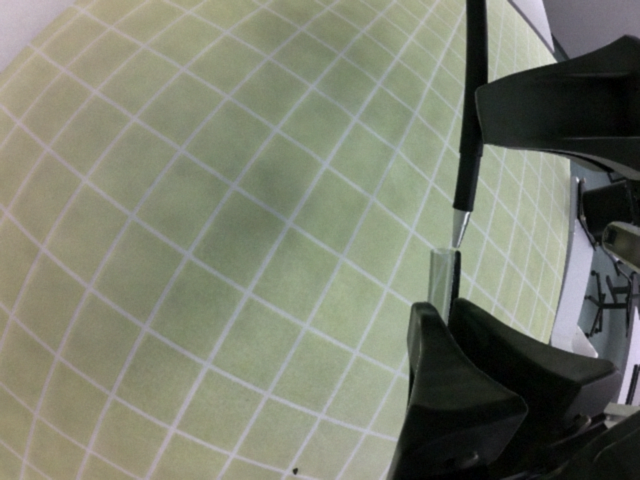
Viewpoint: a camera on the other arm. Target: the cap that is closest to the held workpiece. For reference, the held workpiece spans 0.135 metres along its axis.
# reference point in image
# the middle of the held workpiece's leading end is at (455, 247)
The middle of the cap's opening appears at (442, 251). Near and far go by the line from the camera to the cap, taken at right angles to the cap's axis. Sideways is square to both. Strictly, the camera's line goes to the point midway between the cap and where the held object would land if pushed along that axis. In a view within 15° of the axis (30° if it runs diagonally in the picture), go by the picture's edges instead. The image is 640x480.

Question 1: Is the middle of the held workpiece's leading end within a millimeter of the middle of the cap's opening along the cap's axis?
yes
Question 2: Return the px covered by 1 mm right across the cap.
2.5
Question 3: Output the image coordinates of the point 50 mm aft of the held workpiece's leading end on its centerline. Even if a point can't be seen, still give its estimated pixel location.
(474, 120)
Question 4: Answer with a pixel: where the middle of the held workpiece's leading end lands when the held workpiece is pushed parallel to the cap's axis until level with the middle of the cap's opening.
(455, 248)
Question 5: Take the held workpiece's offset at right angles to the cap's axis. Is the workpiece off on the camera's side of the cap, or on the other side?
the other side
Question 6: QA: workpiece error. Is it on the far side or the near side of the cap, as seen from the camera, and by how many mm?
Far side, 5.0 mm
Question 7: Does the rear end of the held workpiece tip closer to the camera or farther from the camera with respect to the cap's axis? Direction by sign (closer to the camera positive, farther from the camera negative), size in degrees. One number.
2.4
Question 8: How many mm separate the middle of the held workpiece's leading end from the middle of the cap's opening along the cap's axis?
0.7 mm
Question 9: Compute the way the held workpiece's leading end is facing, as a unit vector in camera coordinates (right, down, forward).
[-0.08, 0.95, 0.30]
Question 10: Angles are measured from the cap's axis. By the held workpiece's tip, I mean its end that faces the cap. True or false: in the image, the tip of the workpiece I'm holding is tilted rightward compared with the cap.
False
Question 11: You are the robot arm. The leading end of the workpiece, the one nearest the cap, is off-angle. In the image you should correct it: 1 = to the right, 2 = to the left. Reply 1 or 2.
1
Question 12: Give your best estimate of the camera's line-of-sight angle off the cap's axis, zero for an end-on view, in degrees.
76.4°
